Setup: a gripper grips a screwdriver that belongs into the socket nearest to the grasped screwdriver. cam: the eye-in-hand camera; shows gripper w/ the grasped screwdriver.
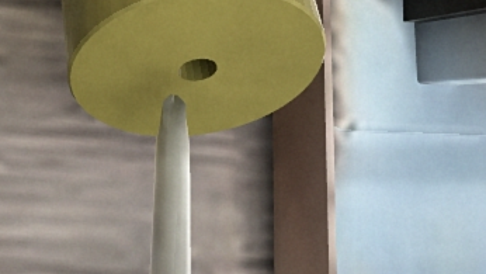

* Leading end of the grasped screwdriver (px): (173, 97)
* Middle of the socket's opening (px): (197, 69)
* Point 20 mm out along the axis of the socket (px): (219, 186)
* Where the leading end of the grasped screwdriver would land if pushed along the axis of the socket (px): (170, 78)
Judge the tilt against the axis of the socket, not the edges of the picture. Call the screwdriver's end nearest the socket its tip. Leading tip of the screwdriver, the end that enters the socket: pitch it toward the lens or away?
Toward the lens
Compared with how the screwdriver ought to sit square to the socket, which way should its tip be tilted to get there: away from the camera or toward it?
Toward it
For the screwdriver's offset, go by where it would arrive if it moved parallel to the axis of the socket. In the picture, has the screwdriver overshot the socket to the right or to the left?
It has overshot to the left.
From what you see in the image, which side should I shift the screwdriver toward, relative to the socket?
The right
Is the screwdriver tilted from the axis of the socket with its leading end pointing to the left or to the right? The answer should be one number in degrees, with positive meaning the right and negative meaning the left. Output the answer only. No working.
+5
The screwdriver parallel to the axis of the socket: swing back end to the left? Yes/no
No
